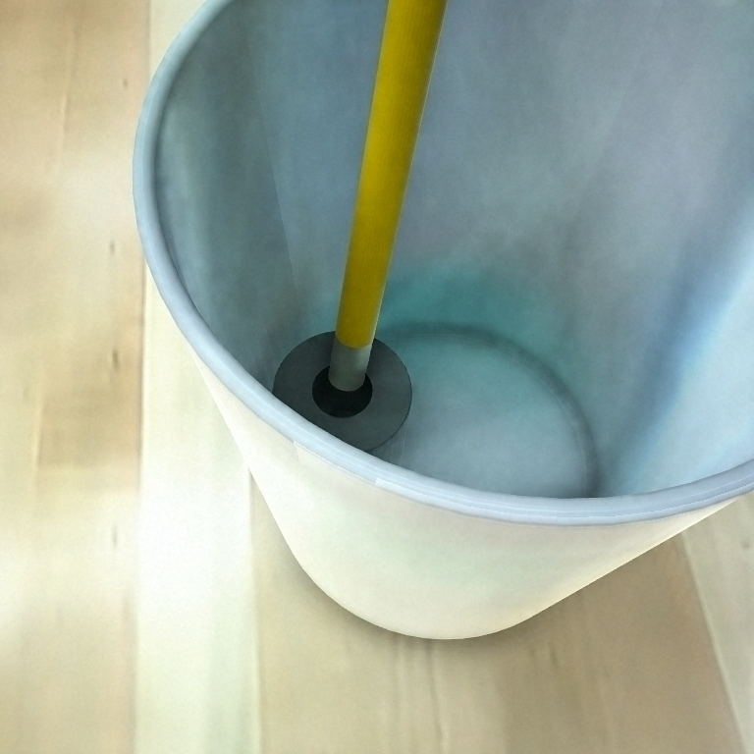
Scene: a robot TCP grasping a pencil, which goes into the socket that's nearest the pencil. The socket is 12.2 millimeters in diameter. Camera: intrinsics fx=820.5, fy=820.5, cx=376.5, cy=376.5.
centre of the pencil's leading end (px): (345, 382)
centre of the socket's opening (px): (342, 390)
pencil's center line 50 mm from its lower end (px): (383, 180)
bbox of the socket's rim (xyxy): [312, 363, 372, 417]
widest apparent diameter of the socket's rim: 61 px
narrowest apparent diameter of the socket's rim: 54 px
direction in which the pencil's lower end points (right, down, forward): [-0.15, 0.61, 0.78]
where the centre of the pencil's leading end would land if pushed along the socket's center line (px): (345, 390)

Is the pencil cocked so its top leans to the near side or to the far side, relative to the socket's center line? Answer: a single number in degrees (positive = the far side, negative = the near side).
11

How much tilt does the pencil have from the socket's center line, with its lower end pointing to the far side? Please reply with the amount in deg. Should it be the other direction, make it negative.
-11

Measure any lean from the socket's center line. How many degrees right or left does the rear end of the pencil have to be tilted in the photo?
6° left.

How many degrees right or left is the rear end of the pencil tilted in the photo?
6° right.
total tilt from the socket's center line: 13°
